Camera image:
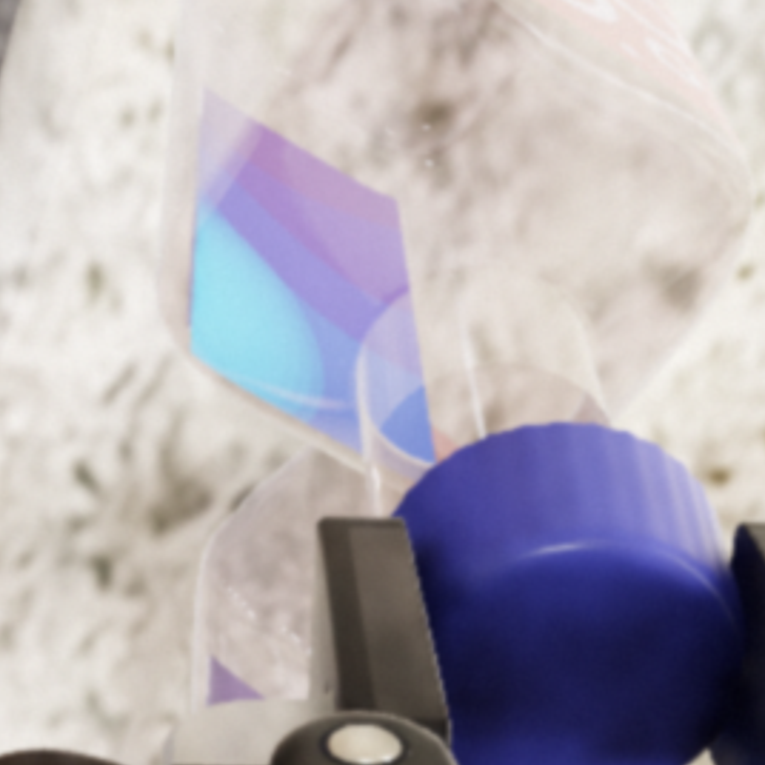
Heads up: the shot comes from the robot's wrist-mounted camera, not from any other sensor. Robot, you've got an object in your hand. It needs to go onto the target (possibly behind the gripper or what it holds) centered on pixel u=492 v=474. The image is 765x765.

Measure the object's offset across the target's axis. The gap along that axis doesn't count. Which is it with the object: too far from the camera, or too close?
Too close to the camera, 4 mm.
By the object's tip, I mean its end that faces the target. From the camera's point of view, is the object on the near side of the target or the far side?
The near side.
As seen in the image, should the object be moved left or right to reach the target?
Left
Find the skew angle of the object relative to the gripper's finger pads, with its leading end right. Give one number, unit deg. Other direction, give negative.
0.6
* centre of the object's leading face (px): [547, 567]
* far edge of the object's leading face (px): [573, 695]
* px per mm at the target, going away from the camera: 8.3
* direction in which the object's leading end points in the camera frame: [0.01, -0.59, 0.81]
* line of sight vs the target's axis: 32.6°
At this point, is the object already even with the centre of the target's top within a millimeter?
no
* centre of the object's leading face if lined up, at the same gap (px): [518, 612]
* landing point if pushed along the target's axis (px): [518, 432]
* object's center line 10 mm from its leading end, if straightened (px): [562, 632]
